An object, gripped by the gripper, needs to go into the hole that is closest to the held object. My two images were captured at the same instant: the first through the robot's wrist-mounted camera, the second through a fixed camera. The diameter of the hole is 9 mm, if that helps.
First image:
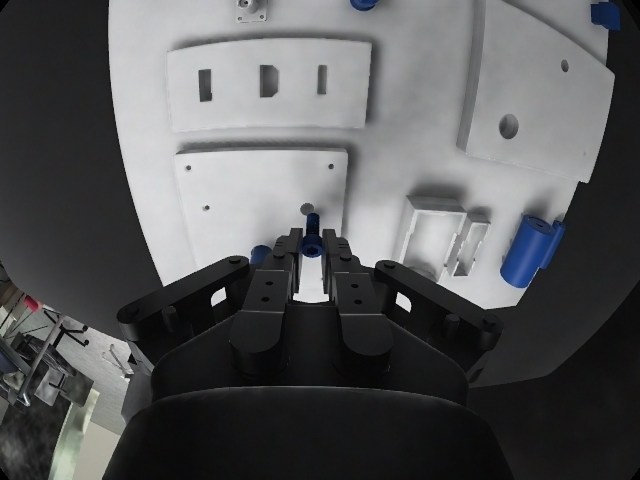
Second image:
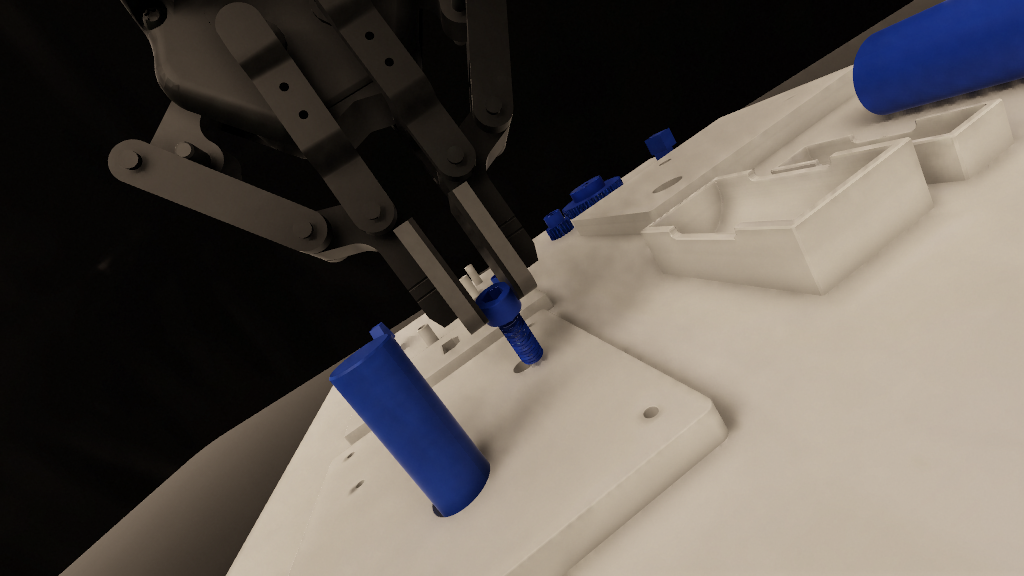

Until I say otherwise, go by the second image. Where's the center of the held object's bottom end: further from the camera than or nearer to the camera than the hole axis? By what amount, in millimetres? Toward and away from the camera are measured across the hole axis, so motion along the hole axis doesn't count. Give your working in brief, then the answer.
The second image: leading end at (532, 355), hole at (524, 364)
The first image: leading end at (313, 216), hole at (307, 209)
Let g be the gap along the axis, d the offset away from the second image's camera, and s the offset to the right in the second image
s ≈ 4.0 mm
In the second image it looks 0.7 mm out along the axis: 0.92 g + 0.39 d - 0.01 s = 0.7
In the first image it looks 4.7 mm out along the axis: 0.47 g - 0.88 d + 0.05 s = 4.7
Solving: g = 2.4 mm, d = -3.8 mm
Answer: 3.8 mm nearer
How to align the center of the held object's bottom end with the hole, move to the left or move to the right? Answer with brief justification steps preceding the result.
Leading end at (532, 355), hole at (524, 364)
Gap along the axis ≈ 2.4 mm
Pushed straight in, it lands at (536, 361)
Its miss has a component of 11.5 px to the right
Scale that way ≈ 2.87 px/mm
Offset = 11.5 / 2.87 = 4.0 mm
Answer: left
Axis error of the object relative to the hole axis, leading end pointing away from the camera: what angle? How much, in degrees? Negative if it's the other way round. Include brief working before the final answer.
Leading end at (532, 355)
20 mm back along its center line: (504, 313)
If it were straight, that would be at (501, 308)
The difference has a component of 4.1 px nearer to the camera
At about 0.81 px/mm, that's 4.1 / 0.81 = 5.1 mm
Its back end leans asin(5.1 / 20) = 15° that way, so its leading end points further from the camera
Answer: 15
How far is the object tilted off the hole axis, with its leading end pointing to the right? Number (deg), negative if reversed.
0
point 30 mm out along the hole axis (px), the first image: (306, 235)
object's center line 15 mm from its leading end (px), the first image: (312, 234)
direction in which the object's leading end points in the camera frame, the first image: [0.00, -0.76, 0.65]
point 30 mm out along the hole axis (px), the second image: (477, 295)
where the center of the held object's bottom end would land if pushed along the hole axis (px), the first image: (313, 215)
